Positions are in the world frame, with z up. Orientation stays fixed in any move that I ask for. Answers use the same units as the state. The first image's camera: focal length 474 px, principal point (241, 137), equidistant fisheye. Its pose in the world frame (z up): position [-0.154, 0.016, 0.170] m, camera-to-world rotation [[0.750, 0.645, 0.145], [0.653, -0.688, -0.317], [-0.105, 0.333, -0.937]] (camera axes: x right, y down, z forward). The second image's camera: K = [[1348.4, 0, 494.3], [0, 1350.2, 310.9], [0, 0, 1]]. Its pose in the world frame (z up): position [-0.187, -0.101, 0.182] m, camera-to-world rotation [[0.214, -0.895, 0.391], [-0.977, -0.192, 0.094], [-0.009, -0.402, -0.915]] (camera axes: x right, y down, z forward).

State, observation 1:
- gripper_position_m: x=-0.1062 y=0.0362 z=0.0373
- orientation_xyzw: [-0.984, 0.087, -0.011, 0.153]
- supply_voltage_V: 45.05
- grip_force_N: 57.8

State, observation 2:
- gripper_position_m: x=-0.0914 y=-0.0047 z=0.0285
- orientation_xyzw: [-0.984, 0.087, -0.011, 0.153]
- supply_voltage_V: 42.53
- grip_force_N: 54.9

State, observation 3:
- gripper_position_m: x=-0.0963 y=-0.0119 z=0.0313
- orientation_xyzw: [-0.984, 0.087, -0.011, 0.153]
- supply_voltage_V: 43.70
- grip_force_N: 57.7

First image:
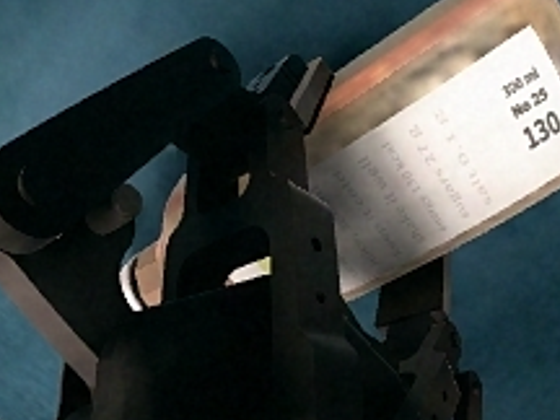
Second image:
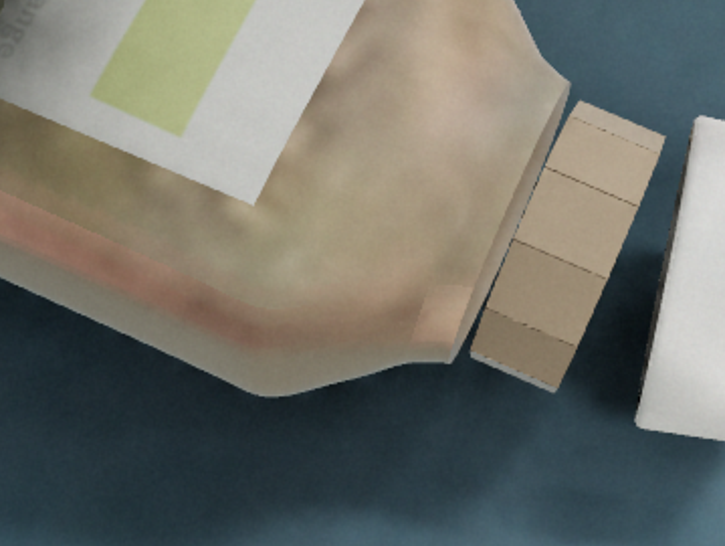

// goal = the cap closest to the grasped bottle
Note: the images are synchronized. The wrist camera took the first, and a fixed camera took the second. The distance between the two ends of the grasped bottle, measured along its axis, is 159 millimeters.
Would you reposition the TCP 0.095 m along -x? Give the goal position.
x=-0.1913 y=-0.0119 z=0.0313

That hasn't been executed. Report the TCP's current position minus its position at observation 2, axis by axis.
x=-0.0049 y=-0.0072 z=0.0028

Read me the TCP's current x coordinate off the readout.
-0.0963 m
